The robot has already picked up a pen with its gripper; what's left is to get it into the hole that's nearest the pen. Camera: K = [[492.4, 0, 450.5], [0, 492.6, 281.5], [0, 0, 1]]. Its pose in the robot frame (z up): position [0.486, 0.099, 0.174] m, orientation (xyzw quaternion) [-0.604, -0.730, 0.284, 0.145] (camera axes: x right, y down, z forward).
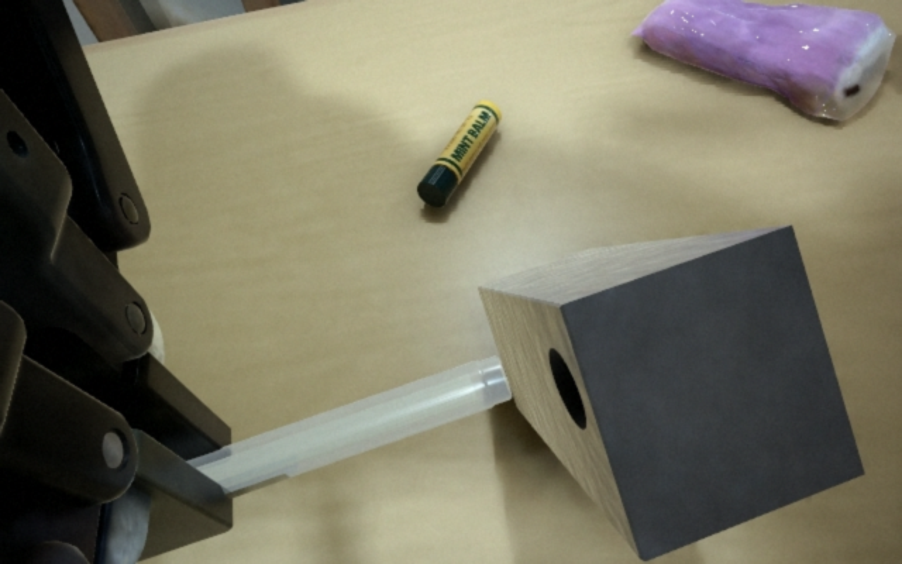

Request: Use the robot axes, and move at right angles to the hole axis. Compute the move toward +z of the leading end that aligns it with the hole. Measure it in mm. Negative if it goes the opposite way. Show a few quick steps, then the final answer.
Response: Move toward the bottom of the picture ≈ 6.2 mm, along [0.79, 0.47, -0.39]
Move further from the camera ≈ -8.3 mm, along [-0.34, -0.20, -0.92]
z: 6.2 × -0.39 + -8.3 × -0.92 = 5.2 mm
Answer: +5.2
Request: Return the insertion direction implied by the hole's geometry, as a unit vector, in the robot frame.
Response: [-0.51, 0.86, 0.00]
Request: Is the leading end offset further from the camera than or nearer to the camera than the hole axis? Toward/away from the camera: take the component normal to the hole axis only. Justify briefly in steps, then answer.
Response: Leading end at (504, 376), hole at (566, 388)
Gap along the axis ≈ 9.5 mm
Pushed straight in, it lands at (546, 361)
Its miss has a component of 8.8 px further from the camera
Scale that way ≈ 1.06 px/mm
Offset = 8.8 / 1.06 = 8.3 mm
Answer: further
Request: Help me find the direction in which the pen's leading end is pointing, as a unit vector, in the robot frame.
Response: [-0.49, 0.87, 0.03]
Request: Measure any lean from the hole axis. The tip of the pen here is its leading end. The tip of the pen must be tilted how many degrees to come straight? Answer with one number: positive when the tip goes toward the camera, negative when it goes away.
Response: -2°
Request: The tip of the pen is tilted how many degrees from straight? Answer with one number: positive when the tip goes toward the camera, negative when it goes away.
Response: +2°
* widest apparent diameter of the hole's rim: 88 px
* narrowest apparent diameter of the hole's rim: 19 px
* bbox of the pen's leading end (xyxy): [496, 355, 512, 398]
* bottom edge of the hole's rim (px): (583, 429)
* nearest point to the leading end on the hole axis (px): (520, 404)
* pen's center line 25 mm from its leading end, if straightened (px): (391, 417)
